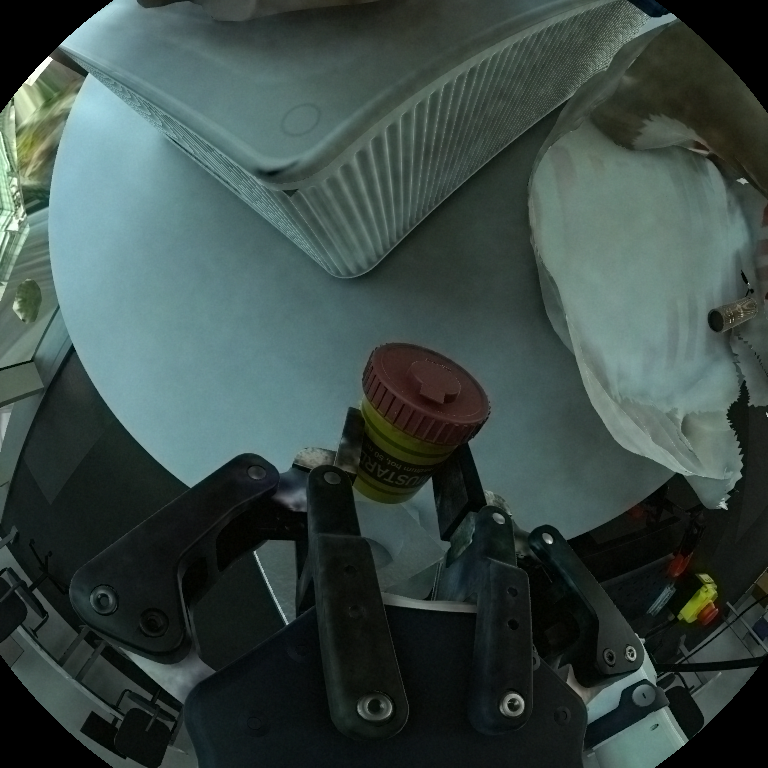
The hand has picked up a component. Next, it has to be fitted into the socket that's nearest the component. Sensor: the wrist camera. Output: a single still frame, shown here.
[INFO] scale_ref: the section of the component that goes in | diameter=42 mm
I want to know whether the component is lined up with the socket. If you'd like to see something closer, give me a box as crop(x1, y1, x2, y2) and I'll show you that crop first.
crop(210, 330, 540, 660)
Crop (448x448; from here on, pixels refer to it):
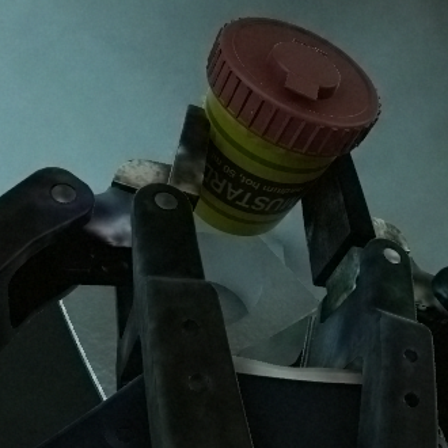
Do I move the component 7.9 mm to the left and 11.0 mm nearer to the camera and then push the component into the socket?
Not yet. Swing the component's back end 15° to the left and 5° further from the camera, pivoting on its leading end. Then make that move, and slide it straight in.
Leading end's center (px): x=233, y=191
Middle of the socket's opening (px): x=201, y=277
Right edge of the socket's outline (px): x=262, y=283
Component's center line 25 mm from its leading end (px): x=262, y=140
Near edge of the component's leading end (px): x=228, y=235
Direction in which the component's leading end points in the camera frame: [-0.35, 0.78, 0.52]
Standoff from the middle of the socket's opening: 36.6 mm
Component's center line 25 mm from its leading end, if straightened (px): x=241, y=132
